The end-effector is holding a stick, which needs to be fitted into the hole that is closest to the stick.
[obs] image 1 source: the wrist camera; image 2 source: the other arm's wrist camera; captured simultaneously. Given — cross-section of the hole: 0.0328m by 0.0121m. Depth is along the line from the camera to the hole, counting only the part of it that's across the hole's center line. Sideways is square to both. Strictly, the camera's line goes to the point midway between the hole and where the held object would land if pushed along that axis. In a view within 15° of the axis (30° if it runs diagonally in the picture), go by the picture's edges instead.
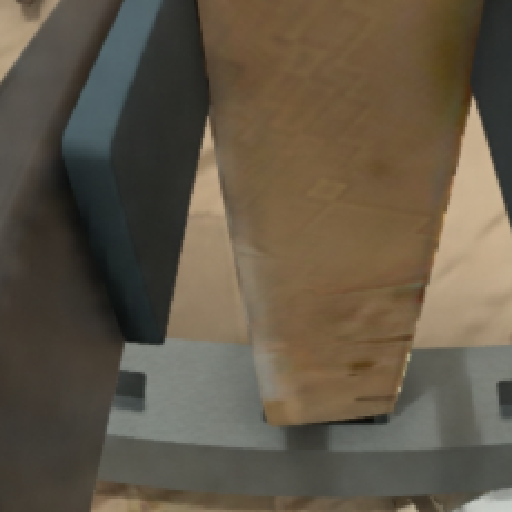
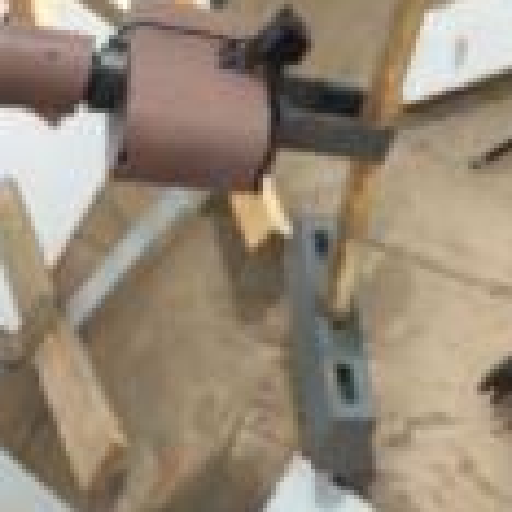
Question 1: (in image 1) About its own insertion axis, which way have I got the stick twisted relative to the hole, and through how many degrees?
Counterclockwise, through 7 degrees.
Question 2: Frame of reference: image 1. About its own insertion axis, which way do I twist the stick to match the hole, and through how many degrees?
Clockwise, through 7 degrees.
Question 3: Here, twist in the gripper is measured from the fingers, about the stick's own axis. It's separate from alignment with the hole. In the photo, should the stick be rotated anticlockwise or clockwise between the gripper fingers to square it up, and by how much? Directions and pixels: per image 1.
It should be rotated 7° clockwise between the fingers.
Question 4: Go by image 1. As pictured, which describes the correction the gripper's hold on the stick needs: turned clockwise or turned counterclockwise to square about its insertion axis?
It needs to be turned clockwise.
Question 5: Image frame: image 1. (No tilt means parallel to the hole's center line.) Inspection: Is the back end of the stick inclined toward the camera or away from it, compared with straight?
The back end is inclined 8° toward the camera.
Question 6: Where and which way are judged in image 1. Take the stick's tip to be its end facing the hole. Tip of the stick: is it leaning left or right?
Right.
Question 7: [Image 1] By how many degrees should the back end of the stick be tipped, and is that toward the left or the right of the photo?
4°, toward the right.
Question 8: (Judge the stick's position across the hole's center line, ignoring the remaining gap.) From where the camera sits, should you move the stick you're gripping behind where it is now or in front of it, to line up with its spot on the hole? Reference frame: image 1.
Behind
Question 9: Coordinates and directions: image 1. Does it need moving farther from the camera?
Yes.
